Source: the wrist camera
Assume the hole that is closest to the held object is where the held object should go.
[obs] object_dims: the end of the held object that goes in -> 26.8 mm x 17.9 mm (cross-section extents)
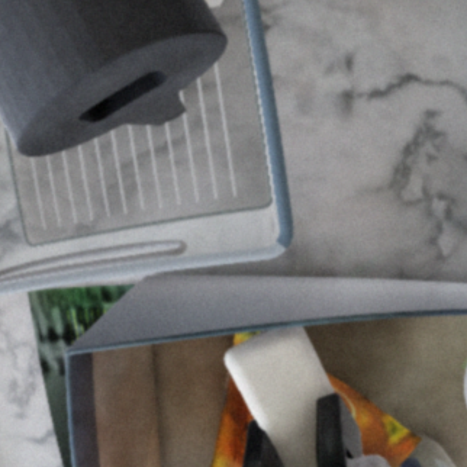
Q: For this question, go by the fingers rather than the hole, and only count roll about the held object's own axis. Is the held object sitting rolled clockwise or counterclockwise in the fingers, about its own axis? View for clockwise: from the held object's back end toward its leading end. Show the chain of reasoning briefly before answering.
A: Across its leading end, its midline runs from (224, 354) to (291, 317)
Square in the fingers, that would run from (225, 349) to (292, 322)
So it's rolled about 28° clockwise
Answer: Clockwise
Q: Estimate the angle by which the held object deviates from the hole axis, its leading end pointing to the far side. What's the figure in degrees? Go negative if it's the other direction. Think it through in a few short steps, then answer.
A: If it were straight, the held object would be seen about 107° from end-on
It's seen about 103° from end-on
Its back end leans 107 - 103 = 4° to the near side, so its leading end points to the far side
Answer: +4
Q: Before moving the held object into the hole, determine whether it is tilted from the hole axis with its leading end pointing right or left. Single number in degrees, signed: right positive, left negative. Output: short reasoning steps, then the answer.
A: Leading end at (258, 336)
30 mm back along its center line: (298, 414)
If it were straight, that would be at (298, 411)
The difference has a component of 2.0 px left
At about 2.99 px/mm, that's 2.0 / 2.99 = 0.7 mm
Its back end leans asin(0.7 / 30) = 1° that way, so its leading end points right
Answer: +1
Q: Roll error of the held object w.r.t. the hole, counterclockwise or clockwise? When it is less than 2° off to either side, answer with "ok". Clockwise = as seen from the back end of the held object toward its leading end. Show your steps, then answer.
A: Across its leading end, its midline runs from (224, 354) to (291, 317)
Matched to the hole, that would run from (224, 351) to (293, 319)
So it's rolled about 17° clockwise
Answer: Clockwise
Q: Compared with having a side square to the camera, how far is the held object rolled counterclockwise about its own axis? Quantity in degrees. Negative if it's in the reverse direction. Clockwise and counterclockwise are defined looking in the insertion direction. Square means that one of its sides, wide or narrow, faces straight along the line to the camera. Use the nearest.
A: -7
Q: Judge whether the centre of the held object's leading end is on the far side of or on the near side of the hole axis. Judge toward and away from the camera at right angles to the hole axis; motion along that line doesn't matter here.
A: Near side
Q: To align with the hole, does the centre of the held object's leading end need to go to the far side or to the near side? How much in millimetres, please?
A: 18.7 mm to the far side
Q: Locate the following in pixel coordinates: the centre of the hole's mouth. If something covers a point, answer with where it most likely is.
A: (124, 97)
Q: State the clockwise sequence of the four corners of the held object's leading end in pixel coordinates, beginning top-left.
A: (221, 350), (285, 315), (298, 320), (228, 359)
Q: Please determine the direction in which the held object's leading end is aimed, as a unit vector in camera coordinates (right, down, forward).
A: [-0.45, -0.87, -0.20]
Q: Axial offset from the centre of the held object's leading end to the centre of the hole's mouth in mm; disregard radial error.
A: 90.2 mm
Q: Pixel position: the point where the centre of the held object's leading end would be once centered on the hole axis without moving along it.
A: (248, 324)
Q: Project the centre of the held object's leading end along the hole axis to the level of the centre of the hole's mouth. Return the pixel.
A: (119, 82)
